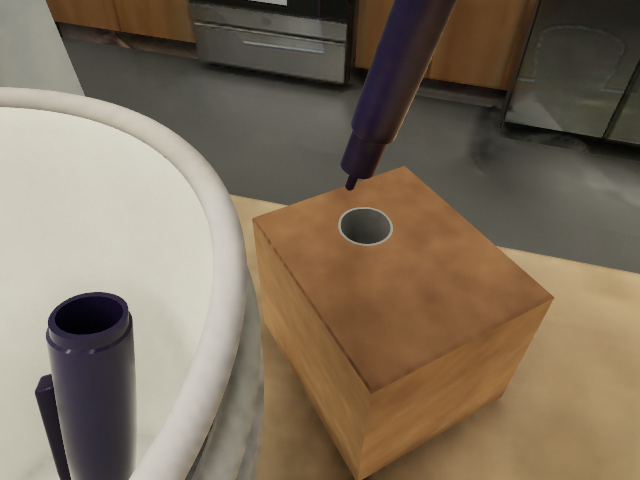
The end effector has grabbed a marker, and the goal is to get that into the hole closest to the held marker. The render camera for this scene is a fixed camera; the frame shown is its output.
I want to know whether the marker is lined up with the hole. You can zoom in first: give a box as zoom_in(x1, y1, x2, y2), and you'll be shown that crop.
zoom_in(150, 0, 470, 320)
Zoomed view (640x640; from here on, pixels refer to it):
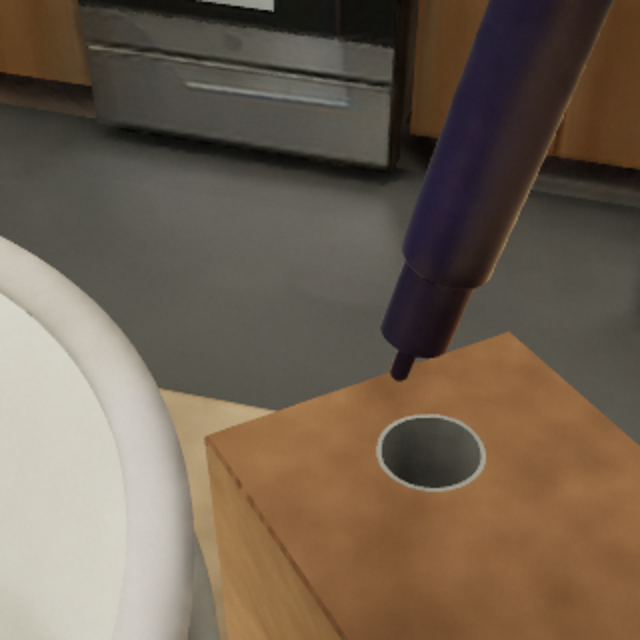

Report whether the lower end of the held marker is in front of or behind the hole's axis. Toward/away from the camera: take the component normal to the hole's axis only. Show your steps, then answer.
Bottom at (396, 379), hole at (430, 451)
Gap along the axis ≈ 11.9 mm
Pushed straight in, it lands at (392, 444)
Its miss has a component of 3.5 px away from the viewer
Scale that way ≈ 4.7 px/mm
Offset = 3.5 / 4.7 = 0.7 mm
=> Behind

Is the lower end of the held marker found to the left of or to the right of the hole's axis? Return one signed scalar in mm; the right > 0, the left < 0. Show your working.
Bottom at (396, 379), hole at (430, 451)
Gap along the axis ≈ 11.9 mm
Pushed straight in, it lands at (392, 444)
Its miss has a component of 38.6 px to the left
Scale that way ≈ 7.02 px/mm
Offset = 38.6 / 7.02 = 5.5 mm
=> -5.5

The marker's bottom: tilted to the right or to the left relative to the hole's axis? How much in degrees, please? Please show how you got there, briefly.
Bottom at (396, 379)
30 mm back along its center line: (477, 180)
If it were straight, that would be at (408, 170)
The difference has a component of 69.7 px to the right
At about 8.81 px/mm, that's 69.7 / 8.81 = 7.9 mm
Its rear end leans asin(7.9 / 30) = 15° that way, so its bottom points to the left
=> Left, 15°

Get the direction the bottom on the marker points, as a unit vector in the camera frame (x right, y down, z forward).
[-0.27, 0.69, 0.67]

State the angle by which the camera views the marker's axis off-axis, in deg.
54°

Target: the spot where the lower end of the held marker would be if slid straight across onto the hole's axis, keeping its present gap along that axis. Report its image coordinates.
(437, 385)
